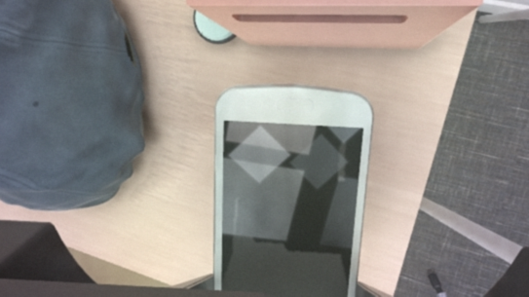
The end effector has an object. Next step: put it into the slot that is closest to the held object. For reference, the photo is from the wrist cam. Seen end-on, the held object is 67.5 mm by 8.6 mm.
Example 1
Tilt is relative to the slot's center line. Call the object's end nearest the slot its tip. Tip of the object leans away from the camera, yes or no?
No
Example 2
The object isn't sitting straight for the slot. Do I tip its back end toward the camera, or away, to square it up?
Toward
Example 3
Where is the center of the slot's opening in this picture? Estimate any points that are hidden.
(315, 18)
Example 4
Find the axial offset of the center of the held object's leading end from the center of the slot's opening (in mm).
27 mm
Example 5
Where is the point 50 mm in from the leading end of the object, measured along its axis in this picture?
(289, 195)
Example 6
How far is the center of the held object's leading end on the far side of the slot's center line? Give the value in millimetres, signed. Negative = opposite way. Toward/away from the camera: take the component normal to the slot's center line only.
0
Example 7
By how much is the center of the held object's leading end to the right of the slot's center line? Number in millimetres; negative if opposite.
-7
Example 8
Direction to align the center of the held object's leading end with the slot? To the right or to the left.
right
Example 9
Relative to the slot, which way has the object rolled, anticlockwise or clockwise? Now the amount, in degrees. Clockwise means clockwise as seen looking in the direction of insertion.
clockwise, 9°
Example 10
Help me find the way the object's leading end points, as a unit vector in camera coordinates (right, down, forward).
[0.05, -0.98, -0.17]
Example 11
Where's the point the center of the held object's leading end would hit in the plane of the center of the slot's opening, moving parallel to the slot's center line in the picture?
(299, 18)
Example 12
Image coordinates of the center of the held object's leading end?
(295, 83)
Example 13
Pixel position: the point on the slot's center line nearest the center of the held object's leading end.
(311, 84)
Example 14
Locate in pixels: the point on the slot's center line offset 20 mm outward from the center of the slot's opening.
(312, 67)
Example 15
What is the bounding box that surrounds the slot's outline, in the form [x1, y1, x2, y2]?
[231, 14, 407, 23]
